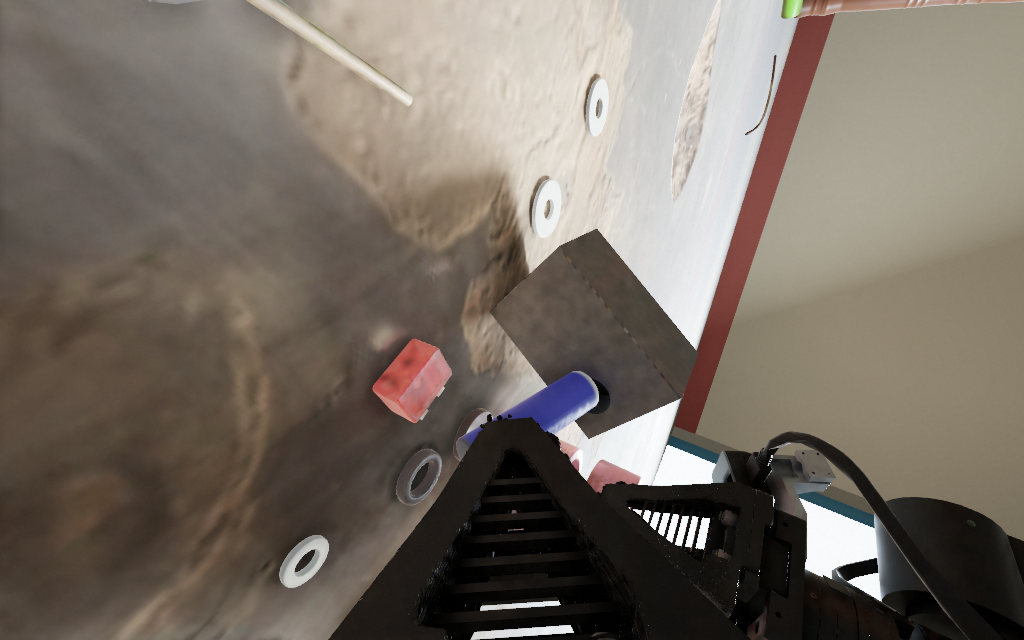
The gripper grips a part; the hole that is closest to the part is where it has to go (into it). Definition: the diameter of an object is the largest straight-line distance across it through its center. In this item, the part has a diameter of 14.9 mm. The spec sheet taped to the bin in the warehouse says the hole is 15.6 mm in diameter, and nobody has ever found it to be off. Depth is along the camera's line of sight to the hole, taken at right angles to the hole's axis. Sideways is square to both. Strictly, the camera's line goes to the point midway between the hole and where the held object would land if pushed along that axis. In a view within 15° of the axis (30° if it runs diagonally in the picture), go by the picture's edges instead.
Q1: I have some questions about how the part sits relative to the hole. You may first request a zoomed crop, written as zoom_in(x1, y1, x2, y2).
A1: zoom_in(510, 300, 640, 430)
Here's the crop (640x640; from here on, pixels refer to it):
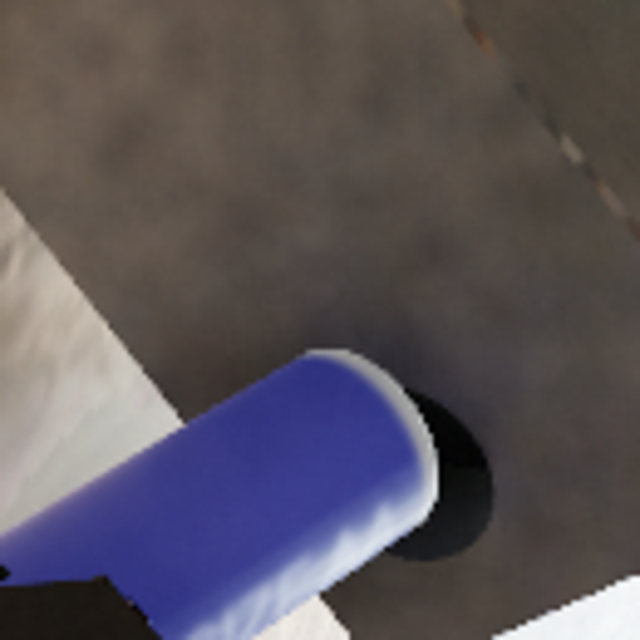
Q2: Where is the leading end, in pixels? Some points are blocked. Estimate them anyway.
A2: [376, 428]
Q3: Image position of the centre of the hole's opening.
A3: [396, 472]
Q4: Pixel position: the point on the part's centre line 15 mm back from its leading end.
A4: [237, 516]
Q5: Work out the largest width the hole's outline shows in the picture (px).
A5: 209
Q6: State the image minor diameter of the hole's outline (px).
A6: 157
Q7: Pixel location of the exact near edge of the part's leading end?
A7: [408, 376]
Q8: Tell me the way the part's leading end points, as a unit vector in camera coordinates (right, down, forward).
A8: [0.77, -0.33, 0.55]
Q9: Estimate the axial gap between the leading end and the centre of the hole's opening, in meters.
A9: 0.0024
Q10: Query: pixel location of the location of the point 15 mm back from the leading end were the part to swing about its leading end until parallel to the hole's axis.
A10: [295, 532]
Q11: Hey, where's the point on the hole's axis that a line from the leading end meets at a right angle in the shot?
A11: [384, 488]
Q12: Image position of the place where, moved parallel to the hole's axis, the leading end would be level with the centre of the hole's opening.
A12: [388, 413]
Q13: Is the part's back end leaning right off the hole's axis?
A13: no
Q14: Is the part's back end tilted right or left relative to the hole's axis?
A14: left
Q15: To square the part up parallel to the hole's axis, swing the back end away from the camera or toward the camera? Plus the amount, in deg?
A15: 12° toward
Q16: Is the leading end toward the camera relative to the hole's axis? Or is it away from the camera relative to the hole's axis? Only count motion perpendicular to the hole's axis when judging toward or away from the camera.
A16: toward
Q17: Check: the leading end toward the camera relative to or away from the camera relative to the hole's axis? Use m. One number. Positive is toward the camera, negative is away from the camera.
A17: +0.0042
